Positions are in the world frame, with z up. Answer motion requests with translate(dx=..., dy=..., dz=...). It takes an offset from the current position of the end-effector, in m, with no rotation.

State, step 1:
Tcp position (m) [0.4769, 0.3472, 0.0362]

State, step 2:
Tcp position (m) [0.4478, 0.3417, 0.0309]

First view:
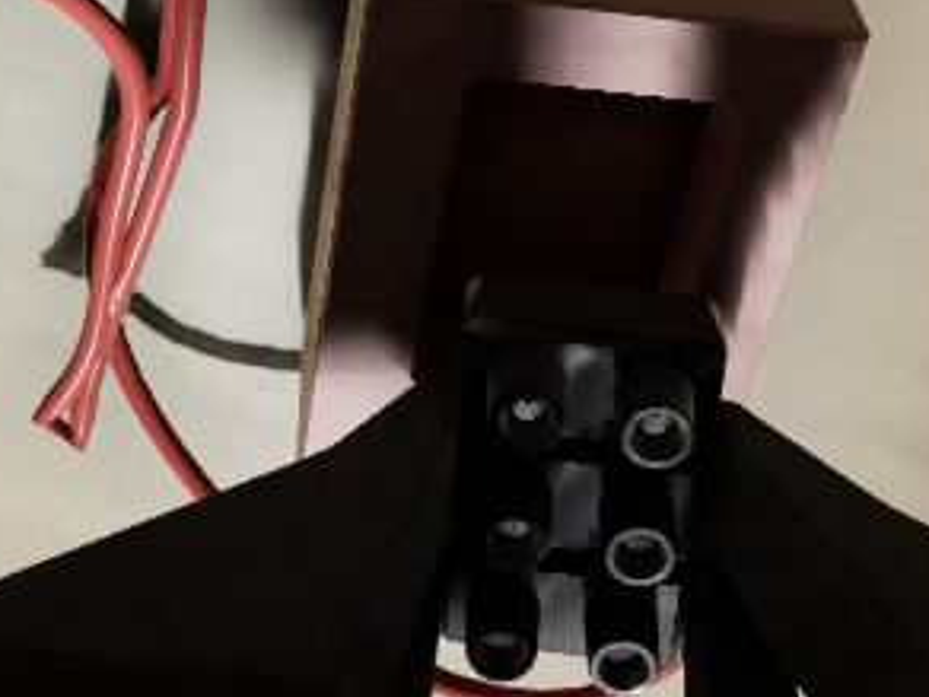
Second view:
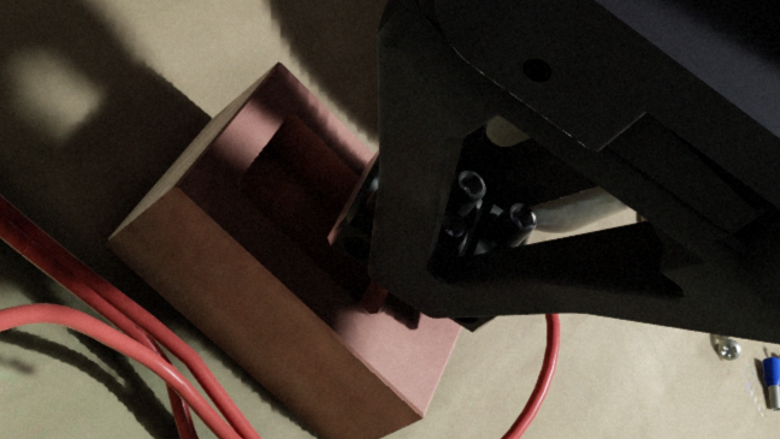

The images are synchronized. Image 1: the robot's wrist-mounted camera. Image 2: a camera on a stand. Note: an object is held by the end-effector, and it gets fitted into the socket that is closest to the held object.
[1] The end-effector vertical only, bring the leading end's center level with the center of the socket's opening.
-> translate(dx=0.0000, dy=0.0000, dz=-0.0058)
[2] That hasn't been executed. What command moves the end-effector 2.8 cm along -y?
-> translate(dx=0.0000, dy=-0.0280, dz=0.0000)
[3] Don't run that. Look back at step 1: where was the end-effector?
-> [0.4769, 0.3472, 0.0362]
